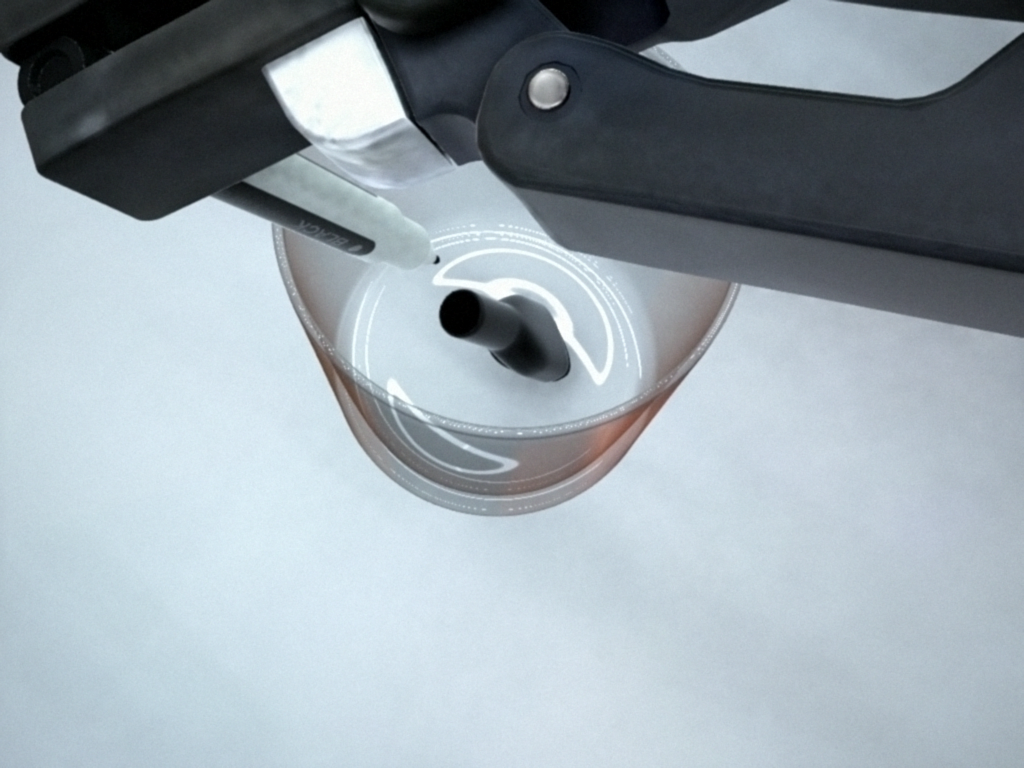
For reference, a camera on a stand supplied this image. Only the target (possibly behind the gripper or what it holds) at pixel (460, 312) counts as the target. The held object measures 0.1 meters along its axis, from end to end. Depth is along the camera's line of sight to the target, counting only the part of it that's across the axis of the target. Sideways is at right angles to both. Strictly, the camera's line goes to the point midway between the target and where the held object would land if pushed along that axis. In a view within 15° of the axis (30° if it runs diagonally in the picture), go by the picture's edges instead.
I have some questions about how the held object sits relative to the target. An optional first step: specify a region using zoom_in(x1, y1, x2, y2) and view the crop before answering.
zoom_in(350, 180, 550, 380)
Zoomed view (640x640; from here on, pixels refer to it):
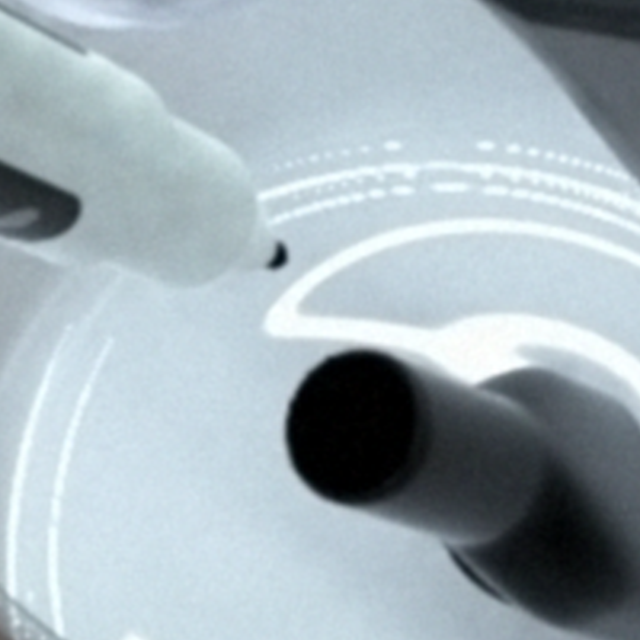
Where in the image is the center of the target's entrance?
(352, 425)
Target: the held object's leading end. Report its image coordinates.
(288, 262)
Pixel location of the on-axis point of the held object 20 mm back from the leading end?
(136, 189)
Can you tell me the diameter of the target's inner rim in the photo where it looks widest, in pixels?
138
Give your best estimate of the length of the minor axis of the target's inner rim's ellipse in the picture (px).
121
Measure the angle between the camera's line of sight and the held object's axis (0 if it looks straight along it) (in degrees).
27
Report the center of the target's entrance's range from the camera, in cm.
22.9 cm
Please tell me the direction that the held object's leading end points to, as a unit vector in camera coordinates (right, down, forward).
[0.35, 0.09, 0.93]
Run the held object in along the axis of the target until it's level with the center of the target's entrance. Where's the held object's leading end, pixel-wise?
(416, 317)
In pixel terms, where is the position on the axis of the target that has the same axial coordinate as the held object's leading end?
(220, 378)
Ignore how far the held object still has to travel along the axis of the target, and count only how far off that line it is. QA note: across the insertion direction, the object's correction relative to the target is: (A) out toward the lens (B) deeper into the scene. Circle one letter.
B
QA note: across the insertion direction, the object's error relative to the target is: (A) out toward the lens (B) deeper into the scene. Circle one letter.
A
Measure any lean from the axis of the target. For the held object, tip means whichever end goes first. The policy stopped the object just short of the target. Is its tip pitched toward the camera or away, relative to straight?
Its tip is pitched away from the camera.
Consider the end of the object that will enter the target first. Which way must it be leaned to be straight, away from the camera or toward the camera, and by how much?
Toward the camera, 4°
